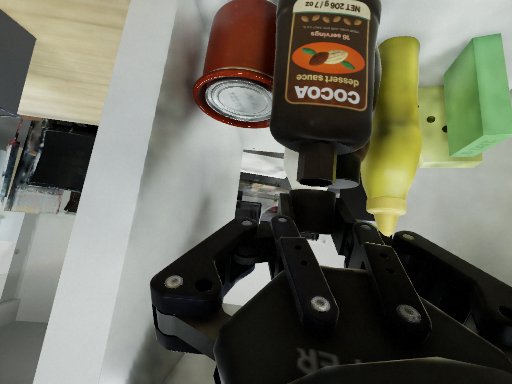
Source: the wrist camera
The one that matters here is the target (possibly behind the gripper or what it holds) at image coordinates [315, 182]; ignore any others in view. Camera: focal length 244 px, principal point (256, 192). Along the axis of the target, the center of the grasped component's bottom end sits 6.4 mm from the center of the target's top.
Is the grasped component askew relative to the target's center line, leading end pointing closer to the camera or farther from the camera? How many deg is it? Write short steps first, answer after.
If it were straight, the grasped component would be seen about 78° from end-on
It's seen about 83° from end-on
Its tail end leans 83 - 78 = 5° farther from the camera, so its leading end points closer to the camera
Answer: 5° closer
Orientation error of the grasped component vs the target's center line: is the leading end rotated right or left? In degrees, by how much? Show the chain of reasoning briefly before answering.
Leading end at (312, 192)
20 mm back along its center line: (310, 222)
If it were straight, that would be at (309, 222)
The difference has a component of 0.3 px right
At about 1.58 px/mm, that's 0.3 / 1.58 = 0.2 mm
Its tail end leans asin(0.2 / 20) = 1° that way, so its leading end points left
Answer: 1° left
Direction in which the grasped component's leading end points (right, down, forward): [0.09, -0.99, 0.11]
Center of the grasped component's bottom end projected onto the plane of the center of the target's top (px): (312, 182)
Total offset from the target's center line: 1.9 mm
